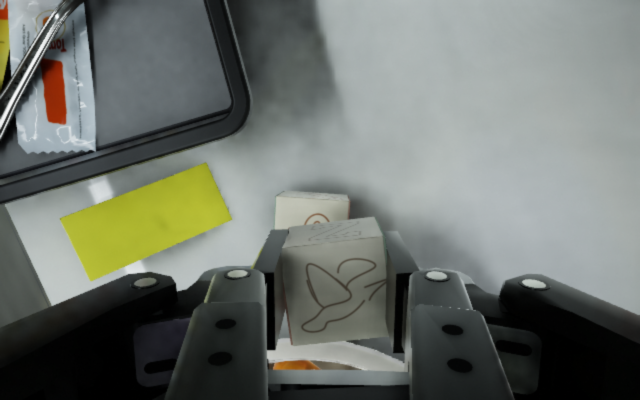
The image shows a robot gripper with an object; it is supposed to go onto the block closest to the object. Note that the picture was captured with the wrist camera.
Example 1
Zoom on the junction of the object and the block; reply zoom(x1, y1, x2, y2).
zoom(250, 120, 460, 330)
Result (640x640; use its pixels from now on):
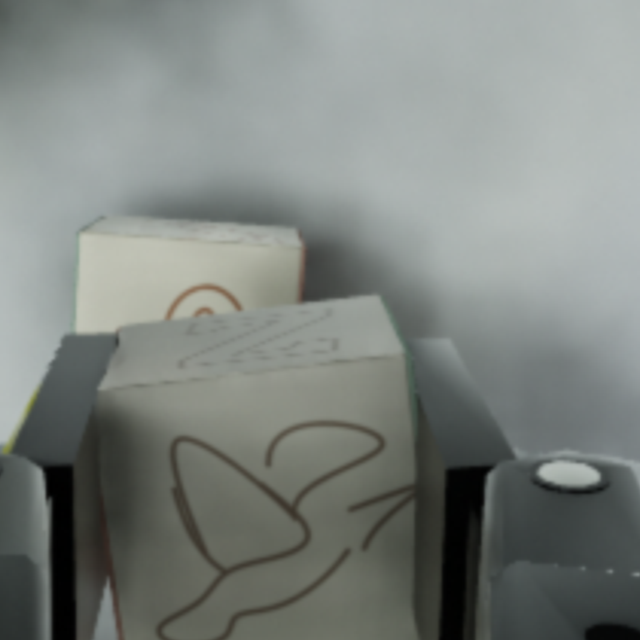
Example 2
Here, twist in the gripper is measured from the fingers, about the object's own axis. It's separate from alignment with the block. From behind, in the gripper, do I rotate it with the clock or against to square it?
with
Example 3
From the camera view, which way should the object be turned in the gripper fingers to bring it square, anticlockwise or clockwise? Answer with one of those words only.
clockwise
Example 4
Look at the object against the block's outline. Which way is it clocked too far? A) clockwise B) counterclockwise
B
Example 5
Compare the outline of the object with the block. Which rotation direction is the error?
Counterclockwise
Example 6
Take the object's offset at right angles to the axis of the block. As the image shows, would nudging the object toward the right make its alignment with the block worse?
Yes
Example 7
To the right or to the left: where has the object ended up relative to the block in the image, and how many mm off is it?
To the right, 10.9 mm
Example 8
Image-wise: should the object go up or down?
Up
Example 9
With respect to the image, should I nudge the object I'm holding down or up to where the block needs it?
up
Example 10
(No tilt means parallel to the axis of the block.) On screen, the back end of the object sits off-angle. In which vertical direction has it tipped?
Down
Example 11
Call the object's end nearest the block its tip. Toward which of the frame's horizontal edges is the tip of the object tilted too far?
Toward the top edge
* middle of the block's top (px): (183, 349)
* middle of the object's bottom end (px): (266, 434)
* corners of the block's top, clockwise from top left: (75, 229), (307, 245), (291, 467), (62, 450)
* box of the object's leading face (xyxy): [117, 292, 412, 569]
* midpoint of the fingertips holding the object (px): (261, 427)
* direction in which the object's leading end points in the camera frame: [0.04, -0.14, 0.99]
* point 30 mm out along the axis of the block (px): (167, 397)
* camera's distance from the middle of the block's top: 17.2 cm
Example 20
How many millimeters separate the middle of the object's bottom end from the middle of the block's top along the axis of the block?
Hard to tell from nearly end-on: roughly 17 to 35 mm. A look from the side would help.
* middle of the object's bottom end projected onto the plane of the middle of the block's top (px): (265, 392)
